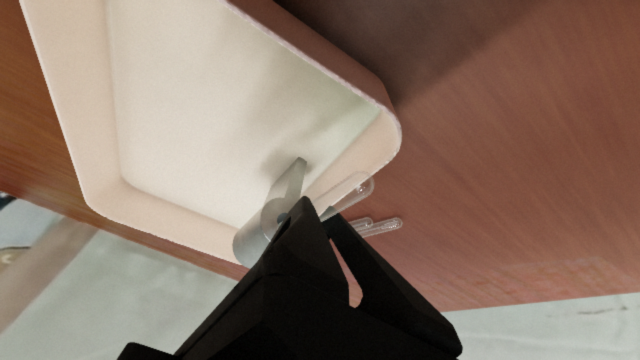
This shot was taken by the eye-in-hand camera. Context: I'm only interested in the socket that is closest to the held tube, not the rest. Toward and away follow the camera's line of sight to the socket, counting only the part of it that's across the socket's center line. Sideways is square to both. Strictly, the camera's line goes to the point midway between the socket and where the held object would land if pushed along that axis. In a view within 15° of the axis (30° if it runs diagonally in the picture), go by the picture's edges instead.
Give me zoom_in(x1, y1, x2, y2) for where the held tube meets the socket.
zoom_in(240, 200, 340, 300)
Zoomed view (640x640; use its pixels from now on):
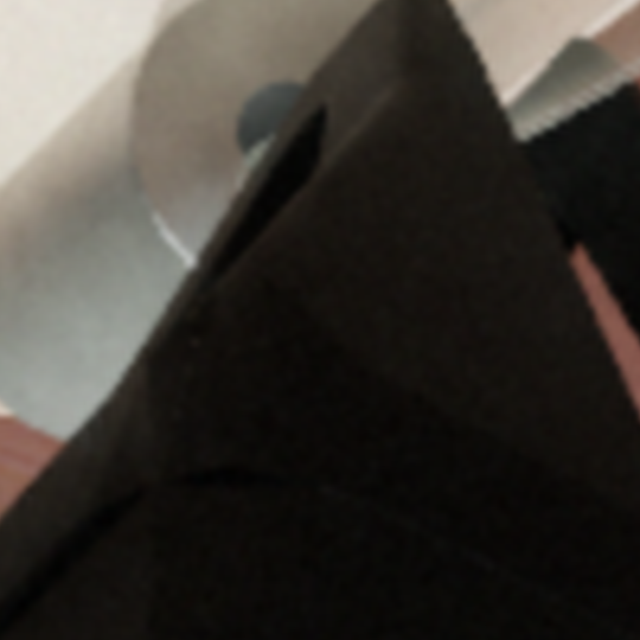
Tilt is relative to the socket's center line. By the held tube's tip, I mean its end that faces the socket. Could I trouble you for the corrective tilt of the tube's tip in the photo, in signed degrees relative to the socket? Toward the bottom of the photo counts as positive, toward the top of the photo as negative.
+2°
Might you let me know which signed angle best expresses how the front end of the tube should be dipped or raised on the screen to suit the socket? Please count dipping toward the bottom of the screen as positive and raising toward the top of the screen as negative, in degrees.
+2°
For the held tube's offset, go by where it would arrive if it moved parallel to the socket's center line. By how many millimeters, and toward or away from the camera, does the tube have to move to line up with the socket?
9.9 mm away from the camera.
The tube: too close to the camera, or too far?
Too close
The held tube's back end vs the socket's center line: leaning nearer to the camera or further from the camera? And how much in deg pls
4° nearer
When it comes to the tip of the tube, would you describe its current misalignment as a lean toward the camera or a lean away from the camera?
Away
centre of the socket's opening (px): (295, 140)
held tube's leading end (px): (292, 196)
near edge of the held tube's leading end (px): (248, 230)
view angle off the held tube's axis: 31°
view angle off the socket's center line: 36°
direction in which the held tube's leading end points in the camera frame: [-0.55, 0.43, 0.72]
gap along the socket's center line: 8.1 mm
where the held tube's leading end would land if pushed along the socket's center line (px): (253, 224)
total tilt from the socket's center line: 4°
